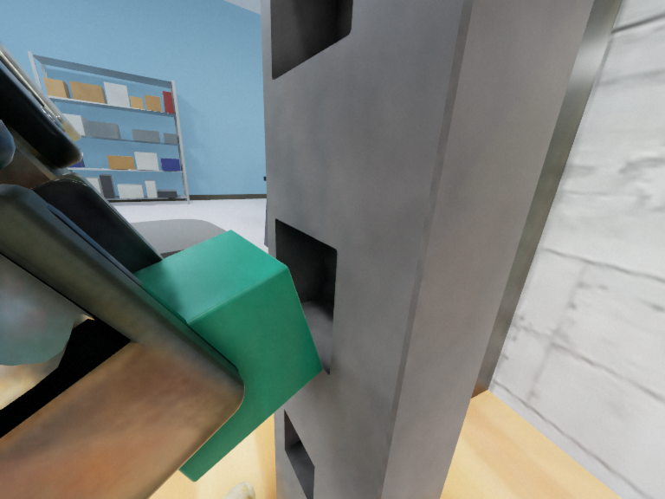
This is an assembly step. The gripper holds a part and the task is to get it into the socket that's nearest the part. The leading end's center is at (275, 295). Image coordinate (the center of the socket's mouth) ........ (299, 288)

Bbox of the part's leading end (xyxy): [231, 228, 324, 369]
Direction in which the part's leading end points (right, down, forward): [0.75, -0.45, 0.48]
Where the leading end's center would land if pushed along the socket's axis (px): (299, 288)

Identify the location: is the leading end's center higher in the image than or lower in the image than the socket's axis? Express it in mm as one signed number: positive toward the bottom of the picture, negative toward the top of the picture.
0

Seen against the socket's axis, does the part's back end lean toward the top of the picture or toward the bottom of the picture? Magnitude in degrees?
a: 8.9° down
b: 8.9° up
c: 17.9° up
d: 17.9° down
d

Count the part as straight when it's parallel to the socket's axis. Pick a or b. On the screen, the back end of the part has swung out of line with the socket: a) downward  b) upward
a

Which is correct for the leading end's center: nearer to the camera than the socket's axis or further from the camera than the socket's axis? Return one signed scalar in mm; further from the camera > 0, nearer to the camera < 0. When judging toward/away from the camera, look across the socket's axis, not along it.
0

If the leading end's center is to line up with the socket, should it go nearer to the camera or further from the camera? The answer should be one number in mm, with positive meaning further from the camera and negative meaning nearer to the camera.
0

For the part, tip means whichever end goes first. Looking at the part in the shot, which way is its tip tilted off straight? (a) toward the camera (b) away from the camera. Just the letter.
a

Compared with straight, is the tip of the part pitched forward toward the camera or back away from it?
The tip is pitched forward toward the camera.

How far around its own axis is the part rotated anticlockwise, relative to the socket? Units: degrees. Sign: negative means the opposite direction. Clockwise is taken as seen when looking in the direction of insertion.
-0.5
